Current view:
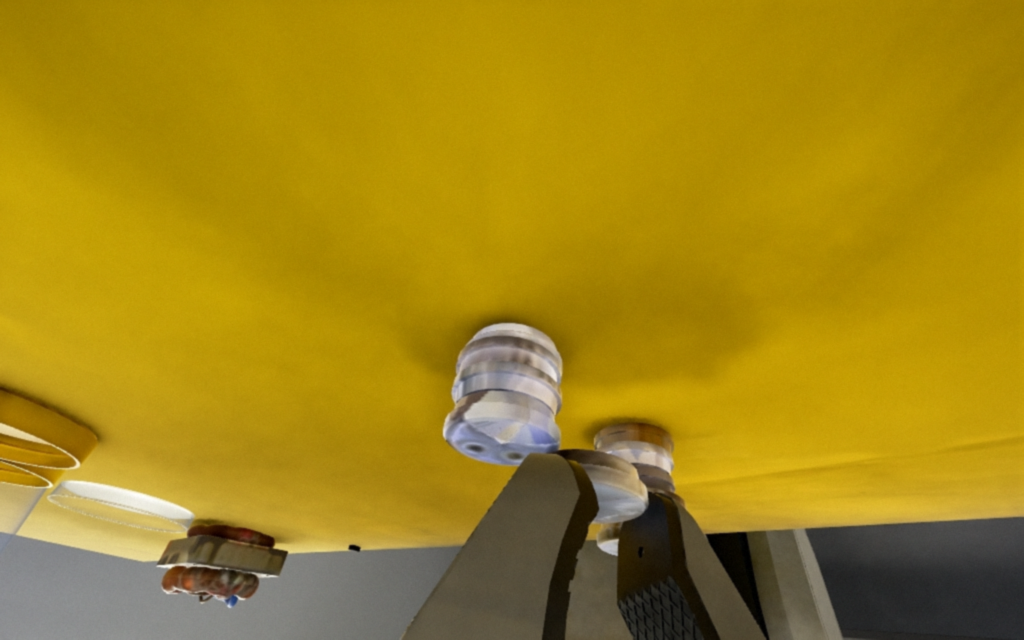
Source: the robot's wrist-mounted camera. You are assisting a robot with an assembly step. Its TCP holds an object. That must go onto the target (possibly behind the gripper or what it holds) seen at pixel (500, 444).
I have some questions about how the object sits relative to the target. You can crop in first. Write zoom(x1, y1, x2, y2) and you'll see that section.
zoom(280, 190, 730, 640)
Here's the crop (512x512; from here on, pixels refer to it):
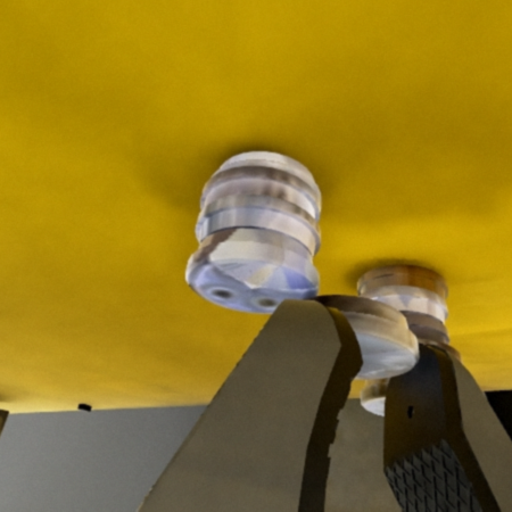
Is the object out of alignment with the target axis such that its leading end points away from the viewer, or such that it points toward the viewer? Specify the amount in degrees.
Away, 1.4 degrees
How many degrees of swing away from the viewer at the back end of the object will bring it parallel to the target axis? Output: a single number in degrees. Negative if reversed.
+1.4
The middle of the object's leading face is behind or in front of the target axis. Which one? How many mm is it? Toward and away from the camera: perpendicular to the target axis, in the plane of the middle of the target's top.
Behind, 4 mm
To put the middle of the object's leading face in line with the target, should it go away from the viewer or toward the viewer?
Toward
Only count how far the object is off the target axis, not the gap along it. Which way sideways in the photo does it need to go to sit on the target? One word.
left
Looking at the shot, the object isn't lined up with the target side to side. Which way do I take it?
Left
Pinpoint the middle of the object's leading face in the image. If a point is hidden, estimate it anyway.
[344, 321]
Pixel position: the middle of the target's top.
[251, 289]
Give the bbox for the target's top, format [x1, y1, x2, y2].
[184, 256, 318, 316]
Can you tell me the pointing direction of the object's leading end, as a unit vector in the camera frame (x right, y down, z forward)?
[0.12, -0.72, 0.68]
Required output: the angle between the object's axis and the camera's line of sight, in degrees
67.9 degrees
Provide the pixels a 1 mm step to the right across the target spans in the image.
5.2
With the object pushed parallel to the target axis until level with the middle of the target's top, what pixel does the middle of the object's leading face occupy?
[344, 307]
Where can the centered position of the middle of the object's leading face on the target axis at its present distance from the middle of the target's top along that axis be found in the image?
[249, 303]
